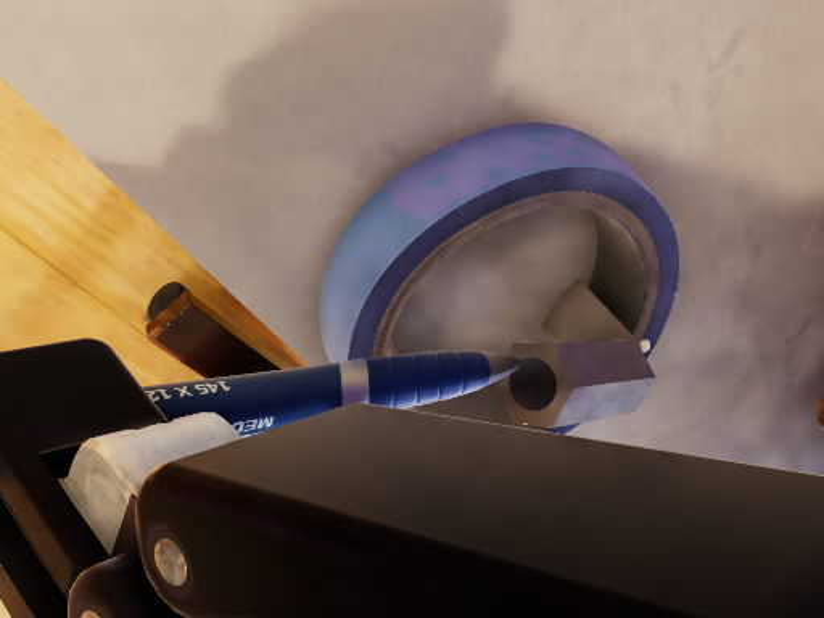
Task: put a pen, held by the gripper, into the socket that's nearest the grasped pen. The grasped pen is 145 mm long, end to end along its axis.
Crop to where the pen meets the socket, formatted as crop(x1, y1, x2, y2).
crop(390, 290, 590, 490)
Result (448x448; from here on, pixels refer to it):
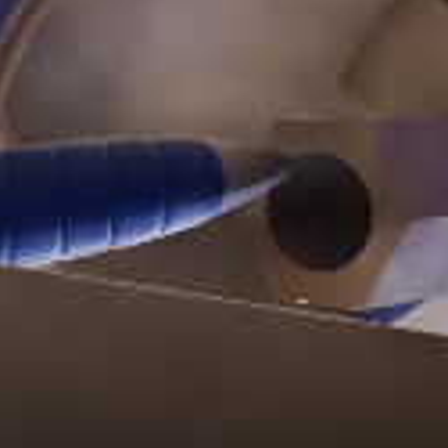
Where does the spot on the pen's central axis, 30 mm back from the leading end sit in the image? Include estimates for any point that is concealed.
[78, 197]
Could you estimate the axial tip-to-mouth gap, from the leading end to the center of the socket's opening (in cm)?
0.27 cm
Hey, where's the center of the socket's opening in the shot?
[318, 212]
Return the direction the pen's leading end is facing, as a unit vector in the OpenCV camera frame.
[0.72, -0.05, 0.69]
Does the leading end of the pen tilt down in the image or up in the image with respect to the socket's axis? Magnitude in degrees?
up, 2.7 degrees
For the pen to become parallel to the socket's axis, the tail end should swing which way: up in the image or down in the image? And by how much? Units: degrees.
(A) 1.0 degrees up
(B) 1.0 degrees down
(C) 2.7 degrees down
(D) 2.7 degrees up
D
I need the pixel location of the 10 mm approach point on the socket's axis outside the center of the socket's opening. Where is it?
[262, 218]
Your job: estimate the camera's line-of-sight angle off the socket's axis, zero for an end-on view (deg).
34.0 degrees
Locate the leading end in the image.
[280, 165]
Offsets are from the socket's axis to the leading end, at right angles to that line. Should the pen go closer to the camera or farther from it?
Closer
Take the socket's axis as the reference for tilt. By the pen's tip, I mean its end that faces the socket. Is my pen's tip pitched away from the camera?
No.
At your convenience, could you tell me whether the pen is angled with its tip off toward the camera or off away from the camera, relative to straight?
Toward
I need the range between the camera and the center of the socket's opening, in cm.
18.9 cm
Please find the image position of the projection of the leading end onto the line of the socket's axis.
[303, 213]
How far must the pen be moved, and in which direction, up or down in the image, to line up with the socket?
5.2 mm down
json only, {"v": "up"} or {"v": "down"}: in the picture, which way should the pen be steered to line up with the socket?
{"v": "down"}
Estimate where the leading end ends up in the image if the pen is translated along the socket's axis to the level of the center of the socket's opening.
[295, 164]
